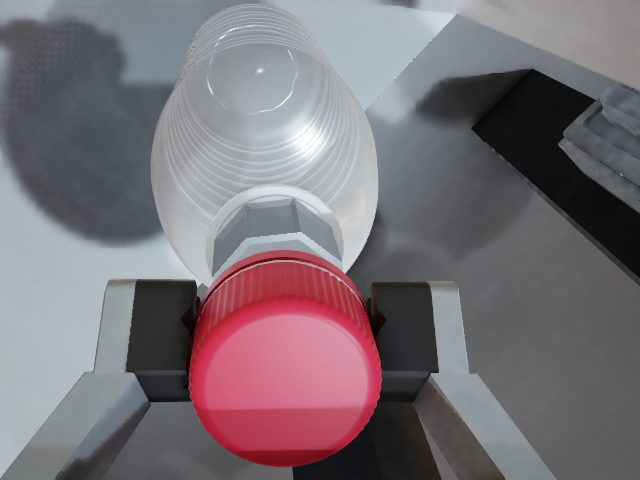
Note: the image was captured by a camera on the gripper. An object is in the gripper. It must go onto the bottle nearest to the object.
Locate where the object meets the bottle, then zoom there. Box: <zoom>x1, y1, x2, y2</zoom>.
<zoom>160, 180, 430, 450</zoom>
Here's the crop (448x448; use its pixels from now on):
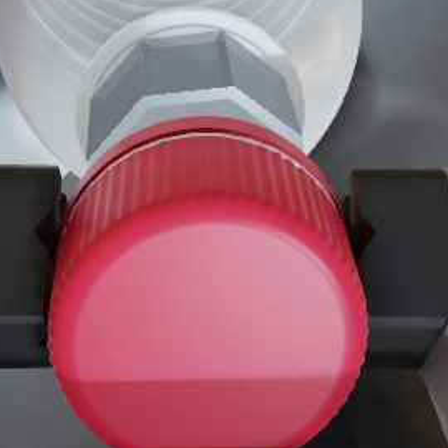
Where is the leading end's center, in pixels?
(203, 249)
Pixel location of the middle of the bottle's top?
(199, 188)
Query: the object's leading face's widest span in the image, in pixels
286
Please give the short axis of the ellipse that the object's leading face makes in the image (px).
258
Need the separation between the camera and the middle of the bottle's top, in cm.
13.7 cm
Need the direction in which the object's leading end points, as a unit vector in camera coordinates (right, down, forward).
[-0.08, -0.31, 0.95]
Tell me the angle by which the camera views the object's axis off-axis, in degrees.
25
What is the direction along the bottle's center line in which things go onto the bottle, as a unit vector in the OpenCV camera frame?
[-0.10, -0.40, 0.91]
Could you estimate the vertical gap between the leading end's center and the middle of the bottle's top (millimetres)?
6
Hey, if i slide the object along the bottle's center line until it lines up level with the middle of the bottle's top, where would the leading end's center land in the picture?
(200, 222)
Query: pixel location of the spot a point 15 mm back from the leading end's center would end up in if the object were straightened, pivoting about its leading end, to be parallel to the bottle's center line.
(212, 327)
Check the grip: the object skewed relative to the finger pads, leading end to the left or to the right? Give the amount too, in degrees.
2° left
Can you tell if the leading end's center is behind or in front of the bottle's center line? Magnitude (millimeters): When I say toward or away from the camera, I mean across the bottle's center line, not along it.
4 mm behind
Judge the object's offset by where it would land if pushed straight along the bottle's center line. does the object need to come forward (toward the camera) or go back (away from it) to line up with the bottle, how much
forward, 4 mm
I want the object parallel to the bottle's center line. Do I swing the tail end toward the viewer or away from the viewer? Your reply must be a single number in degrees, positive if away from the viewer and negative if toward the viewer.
6
